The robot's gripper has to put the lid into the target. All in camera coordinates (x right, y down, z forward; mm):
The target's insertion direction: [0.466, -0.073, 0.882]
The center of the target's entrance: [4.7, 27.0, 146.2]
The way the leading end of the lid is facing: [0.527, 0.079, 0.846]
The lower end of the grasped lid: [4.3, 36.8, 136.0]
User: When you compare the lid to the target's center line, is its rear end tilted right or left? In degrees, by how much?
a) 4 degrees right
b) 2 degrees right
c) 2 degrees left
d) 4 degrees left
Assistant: d
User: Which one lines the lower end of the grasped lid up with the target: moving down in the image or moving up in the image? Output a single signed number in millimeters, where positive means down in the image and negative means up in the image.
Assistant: -9.0
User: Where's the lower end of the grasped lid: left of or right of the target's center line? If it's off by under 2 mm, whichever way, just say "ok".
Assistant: right
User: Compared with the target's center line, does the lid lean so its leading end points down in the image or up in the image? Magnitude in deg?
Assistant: 9 degrees down
